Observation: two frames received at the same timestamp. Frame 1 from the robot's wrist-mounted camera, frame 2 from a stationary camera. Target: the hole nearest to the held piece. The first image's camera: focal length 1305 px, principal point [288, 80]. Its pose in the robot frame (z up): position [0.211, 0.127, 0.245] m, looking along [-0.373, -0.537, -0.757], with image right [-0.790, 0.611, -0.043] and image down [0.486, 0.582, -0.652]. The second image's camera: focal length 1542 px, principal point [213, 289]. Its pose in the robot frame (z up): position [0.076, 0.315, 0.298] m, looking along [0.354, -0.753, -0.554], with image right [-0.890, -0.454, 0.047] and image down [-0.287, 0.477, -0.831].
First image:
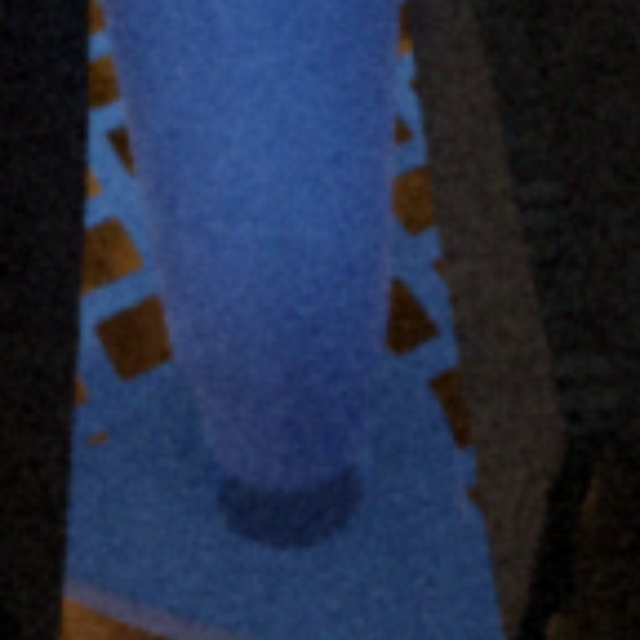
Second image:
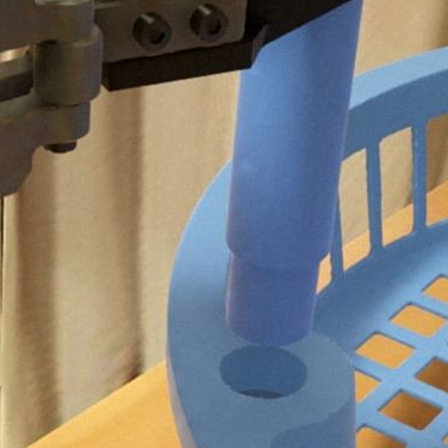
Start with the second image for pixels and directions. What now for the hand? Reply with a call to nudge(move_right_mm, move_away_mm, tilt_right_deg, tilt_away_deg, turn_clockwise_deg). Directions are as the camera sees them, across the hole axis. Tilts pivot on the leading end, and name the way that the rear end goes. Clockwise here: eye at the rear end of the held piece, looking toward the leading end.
nudge(-0.3, 0.2, -1, 0, 0)
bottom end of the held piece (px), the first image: [286, 417]
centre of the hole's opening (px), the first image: [288, 467]
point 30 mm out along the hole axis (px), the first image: [274, 335]
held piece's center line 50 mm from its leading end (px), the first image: [261, 115]
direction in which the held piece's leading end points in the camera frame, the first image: [0.04, 0.67, 0.74]
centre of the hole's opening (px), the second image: [263, 371]
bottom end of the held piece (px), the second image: [268, 324]
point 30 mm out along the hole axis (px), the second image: [273, 251]
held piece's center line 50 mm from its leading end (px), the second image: [292, 107]
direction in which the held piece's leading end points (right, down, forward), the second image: [-0.07, 0.83, 0.55]
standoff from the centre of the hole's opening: 1.22 cm
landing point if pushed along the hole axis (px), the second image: [264, 371]
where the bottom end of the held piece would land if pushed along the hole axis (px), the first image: [290, 465]

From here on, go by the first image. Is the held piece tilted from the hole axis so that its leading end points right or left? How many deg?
0°
